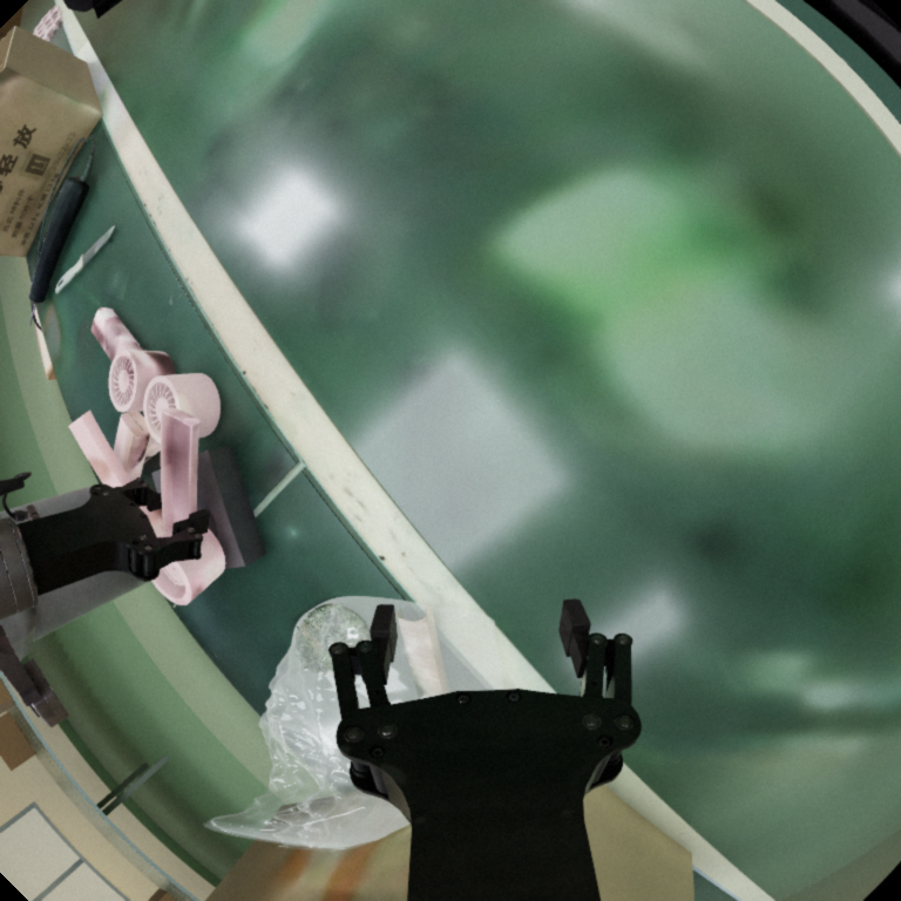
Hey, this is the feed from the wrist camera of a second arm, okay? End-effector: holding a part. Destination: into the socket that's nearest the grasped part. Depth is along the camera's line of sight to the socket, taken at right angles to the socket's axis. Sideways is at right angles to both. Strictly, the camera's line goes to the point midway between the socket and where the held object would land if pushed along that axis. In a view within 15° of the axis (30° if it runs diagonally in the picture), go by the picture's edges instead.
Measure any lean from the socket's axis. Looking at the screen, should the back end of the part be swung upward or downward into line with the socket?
upward

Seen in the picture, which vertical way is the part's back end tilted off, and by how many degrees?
Down, 9°

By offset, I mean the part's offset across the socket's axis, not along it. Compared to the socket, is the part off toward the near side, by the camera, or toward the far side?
Toward the near side, 5.8 mm.

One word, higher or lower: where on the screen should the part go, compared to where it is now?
higher

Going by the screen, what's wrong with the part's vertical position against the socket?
It's low
